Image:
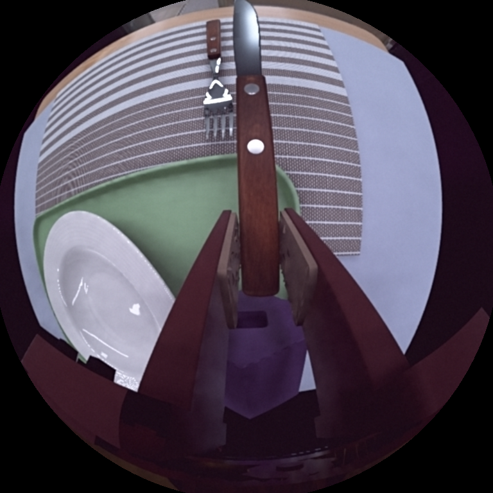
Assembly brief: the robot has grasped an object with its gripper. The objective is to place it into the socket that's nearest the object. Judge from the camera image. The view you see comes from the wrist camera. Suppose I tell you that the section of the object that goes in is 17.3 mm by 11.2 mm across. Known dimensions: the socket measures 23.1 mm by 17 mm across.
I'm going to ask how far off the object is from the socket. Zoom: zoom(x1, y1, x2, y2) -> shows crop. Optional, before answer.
zoom(150, 150, 420, 420)
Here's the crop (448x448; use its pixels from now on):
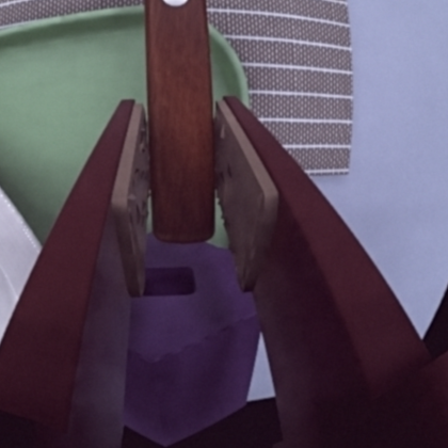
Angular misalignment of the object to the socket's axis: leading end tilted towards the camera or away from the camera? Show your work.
If it were straight, the object would be seen about 64° from end-on
It's seen about 59° from end-on
Its back end leans 64 - 59 = 5° towards the camera, so its leading end points away from the camera
Final answer: away
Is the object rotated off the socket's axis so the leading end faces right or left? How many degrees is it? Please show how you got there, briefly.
Leading end at (183, 237)
50 mm back along its center line: (177, 50)
If it were straight, that would be at (172, 52)
The difference has a component of 4.8 px right
At about 4.03 px/mm, that's 4.8 / 4.03 = 1.2 mm
Its back end leans asin(1.2 / 50) = 1° that way, so its leading end points left
Final answer: 1° left
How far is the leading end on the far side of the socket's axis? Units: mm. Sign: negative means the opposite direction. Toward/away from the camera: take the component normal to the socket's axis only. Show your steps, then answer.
Leading end at (183, 237), socket at (160, 280)
Gap along the axis ≈ 19.3 mm
Pushed straight in, it lands at (185, 291)
Its miss has a component of 12.7 px towards the camera
Scale that way ≈ 1.77 px/mm
Offset = 12.7 / 1.77 = 7.2 mm
Final answer: -7.2
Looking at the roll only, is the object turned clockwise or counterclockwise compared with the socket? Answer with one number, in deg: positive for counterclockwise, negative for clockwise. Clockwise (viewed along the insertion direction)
-1
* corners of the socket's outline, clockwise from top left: (130, 267), (194, 266), (197, 294), (122, 296)
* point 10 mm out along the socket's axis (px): (158, 255)
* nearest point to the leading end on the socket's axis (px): (156, 229)
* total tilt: 5°
